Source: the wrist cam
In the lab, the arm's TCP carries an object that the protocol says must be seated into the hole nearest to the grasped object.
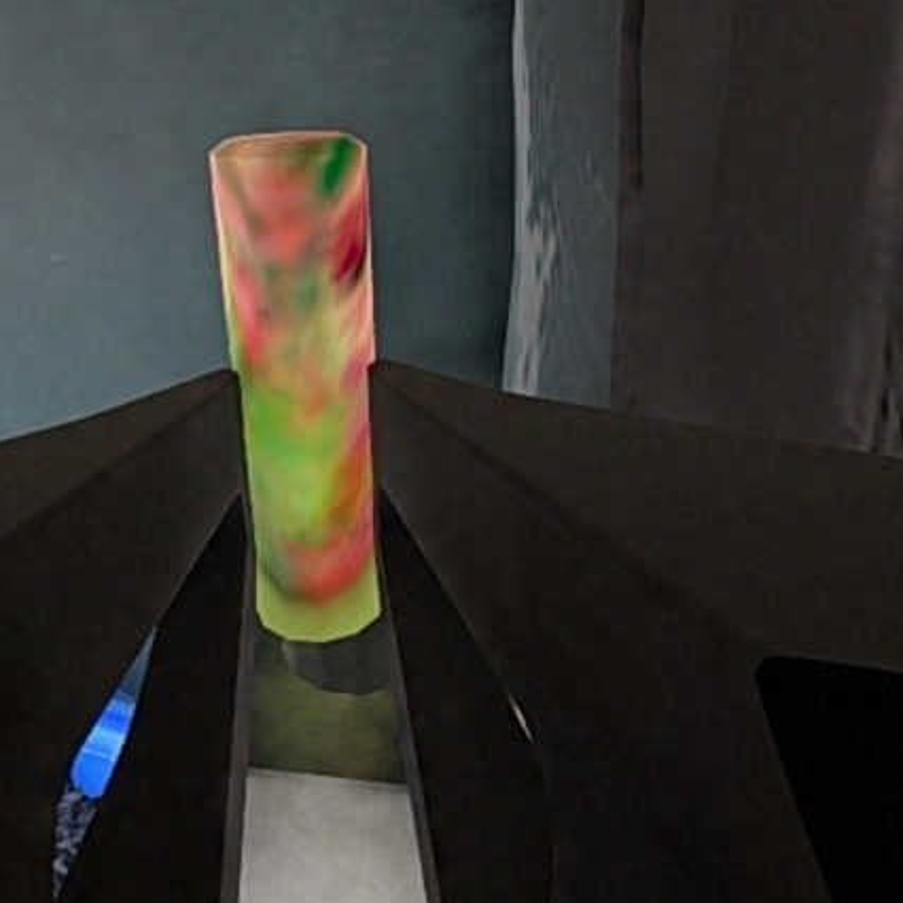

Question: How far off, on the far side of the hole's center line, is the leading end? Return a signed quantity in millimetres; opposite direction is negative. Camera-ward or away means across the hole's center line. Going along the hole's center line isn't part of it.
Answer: +1.6

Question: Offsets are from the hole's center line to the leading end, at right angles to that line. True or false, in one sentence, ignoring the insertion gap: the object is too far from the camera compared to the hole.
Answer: True, it is too far from the camera.

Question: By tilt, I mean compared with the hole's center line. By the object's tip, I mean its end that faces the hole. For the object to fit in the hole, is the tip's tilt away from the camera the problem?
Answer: No

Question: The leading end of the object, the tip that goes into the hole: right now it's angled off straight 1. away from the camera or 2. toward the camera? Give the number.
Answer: 2
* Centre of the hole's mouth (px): (356, 639)
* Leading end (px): (321, 608)
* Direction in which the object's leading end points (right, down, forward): [0.04, 0.94, 0.35]
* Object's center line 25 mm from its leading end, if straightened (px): (306, 402)
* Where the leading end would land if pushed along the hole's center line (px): (322, 632)
